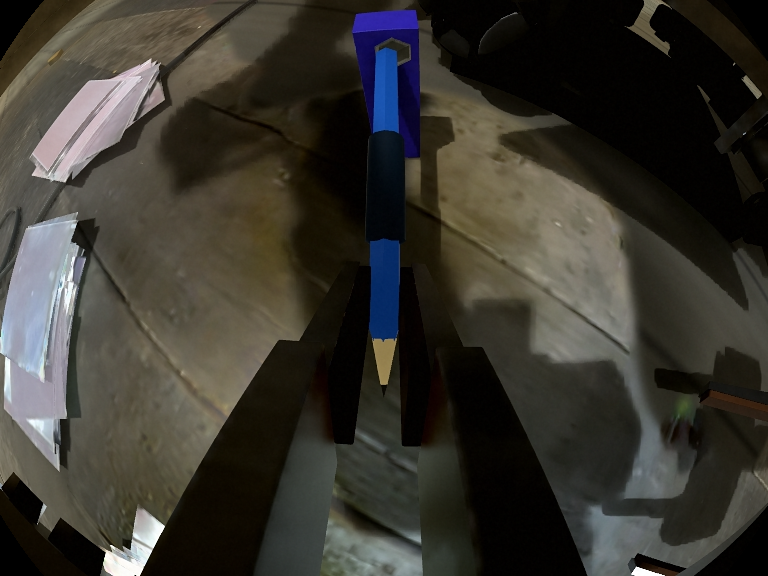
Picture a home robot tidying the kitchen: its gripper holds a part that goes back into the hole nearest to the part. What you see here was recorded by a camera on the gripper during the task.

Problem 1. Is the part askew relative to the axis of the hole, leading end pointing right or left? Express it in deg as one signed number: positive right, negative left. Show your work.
Leading end at (386, 55)
50 mm back along its center line: (386, 152)
If it were straight, that would be at (384, 138)
The difference has a component of 1.2 px right
At about 3.21 px/mm, that's 1.2 / 3.21 = 0.4 mm
Its rear end leans asin(0.4 / 50) = 0° that way
Answer: 0
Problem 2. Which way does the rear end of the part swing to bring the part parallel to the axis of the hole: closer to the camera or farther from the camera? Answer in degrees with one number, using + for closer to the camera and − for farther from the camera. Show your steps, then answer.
If it were straight, the part would be seen about 31° from end-on
It's seen about 39° from end-on
Its rear end leans 39 - 31 = 8° farther from the camera, so its leading end points closer to the camera
Answer: 8
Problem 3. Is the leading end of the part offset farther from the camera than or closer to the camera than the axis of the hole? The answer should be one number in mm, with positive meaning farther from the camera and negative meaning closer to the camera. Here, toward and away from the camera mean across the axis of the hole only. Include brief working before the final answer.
Leading end at (386, 55), hole at (393, 53)
Gap along the axis ≈ 1.4 mm
Pushed straight in, it lands at (386, 54)
Its miss has a component of 1.2 px farther from the camera
Scale that way ≈ 1.94 px/mm
Offset = 1.2 / 1.94 = 0.6 mm
Answer: 0.6
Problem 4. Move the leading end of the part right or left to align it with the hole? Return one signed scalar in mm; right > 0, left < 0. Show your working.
Leading end at (386, 55), hole at (393, 53)
Gap along the axis ≈ 1.4 mm
Pushed straight in, it lands at (386, 54)
Its miss has a component of 6.2 px left
Scale that way ≈ 2.48 px/mm
Offset = 6.2 / 2.48 = 2.5 mm
Answer: 2.5
